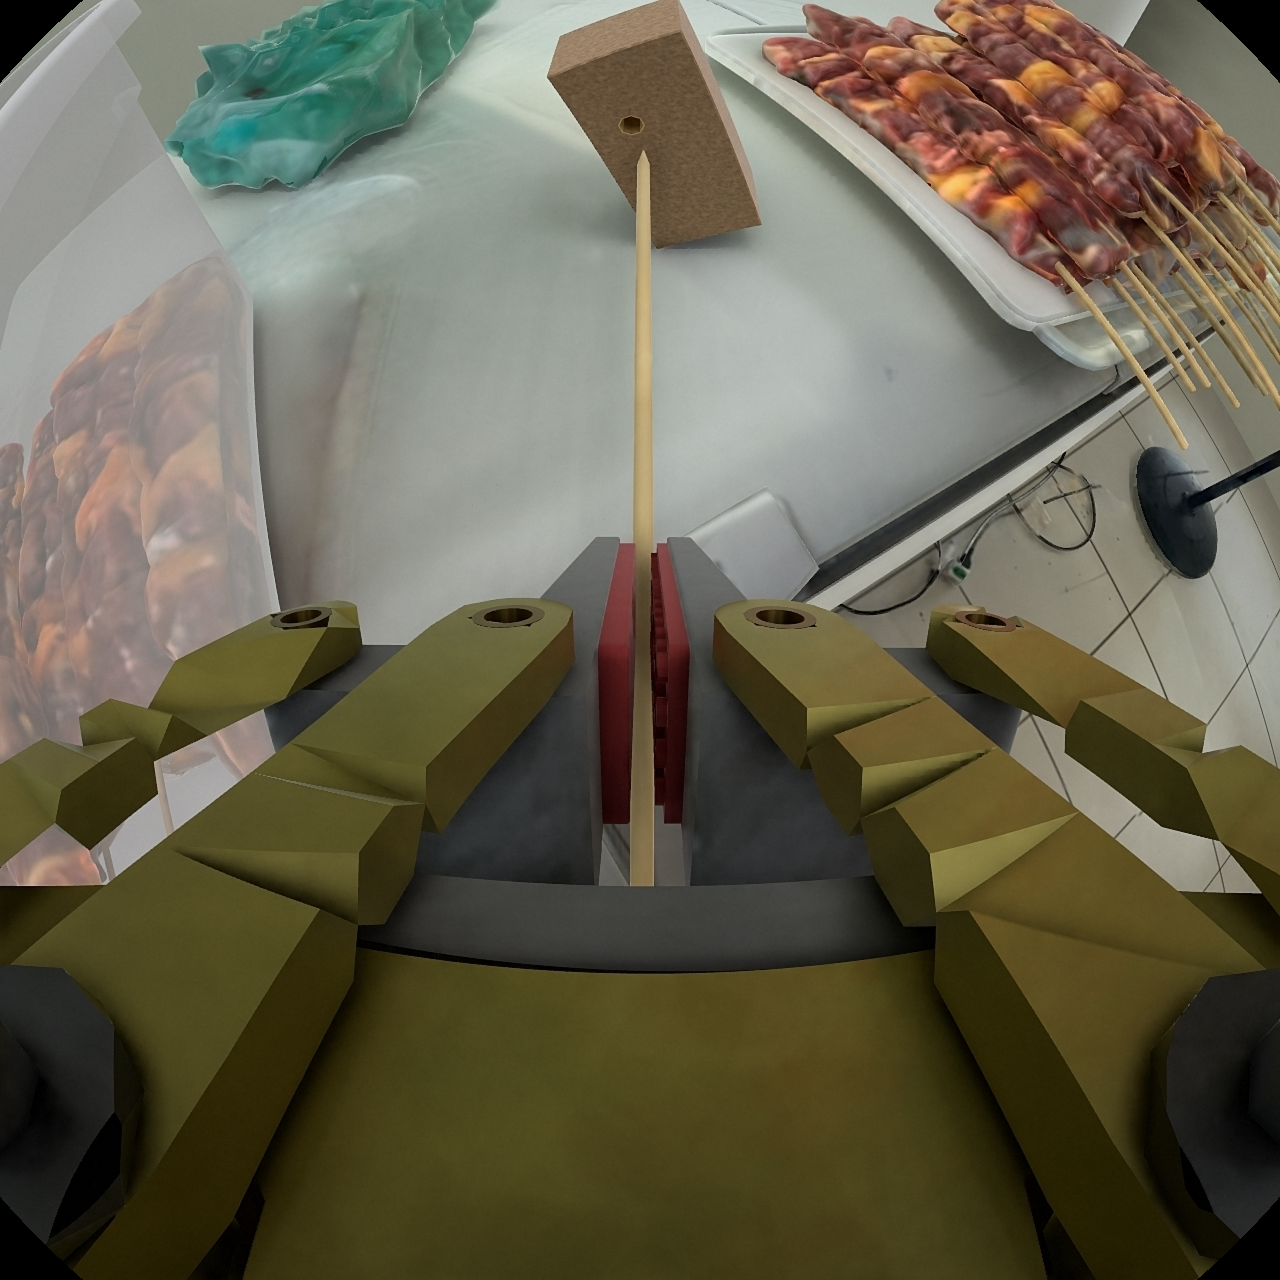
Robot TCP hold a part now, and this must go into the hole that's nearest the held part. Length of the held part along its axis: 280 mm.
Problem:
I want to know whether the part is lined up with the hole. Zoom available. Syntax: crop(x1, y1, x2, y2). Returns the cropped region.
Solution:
crop(590, 80, 710, 200)
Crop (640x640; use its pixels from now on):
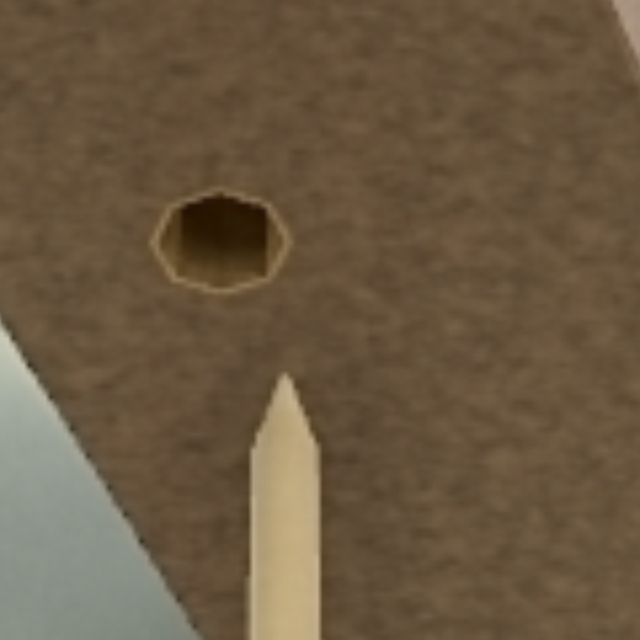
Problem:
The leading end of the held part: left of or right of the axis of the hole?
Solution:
right
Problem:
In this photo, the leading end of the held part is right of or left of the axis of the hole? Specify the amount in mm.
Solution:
right, 4.7 mm
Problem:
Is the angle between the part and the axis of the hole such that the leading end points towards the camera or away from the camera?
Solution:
away
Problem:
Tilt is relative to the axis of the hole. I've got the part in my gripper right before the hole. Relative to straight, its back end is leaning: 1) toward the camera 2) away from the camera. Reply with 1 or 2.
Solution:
1
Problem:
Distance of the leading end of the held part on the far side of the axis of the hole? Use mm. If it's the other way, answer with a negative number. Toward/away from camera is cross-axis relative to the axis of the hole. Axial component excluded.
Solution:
8.8
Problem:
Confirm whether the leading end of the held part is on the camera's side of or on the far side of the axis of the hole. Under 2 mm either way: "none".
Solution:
far side
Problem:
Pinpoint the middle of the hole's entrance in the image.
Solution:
(220, 242)
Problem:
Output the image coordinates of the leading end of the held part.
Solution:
(284, 377)
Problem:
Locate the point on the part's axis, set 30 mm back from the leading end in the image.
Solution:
(284, 571)
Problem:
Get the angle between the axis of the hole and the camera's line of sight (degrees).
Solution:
30 deg
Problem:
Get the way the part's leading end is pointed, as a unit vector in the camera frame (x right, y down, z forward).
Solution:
[0.00, -0.97, 0.26]
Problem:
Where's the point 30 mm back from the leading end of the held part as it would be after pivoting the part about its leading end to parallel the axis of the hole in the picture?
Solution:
(281, 606)
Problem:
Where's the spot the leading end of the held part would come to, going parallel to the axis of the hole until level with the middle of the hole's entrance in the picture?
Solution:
(285, 339)
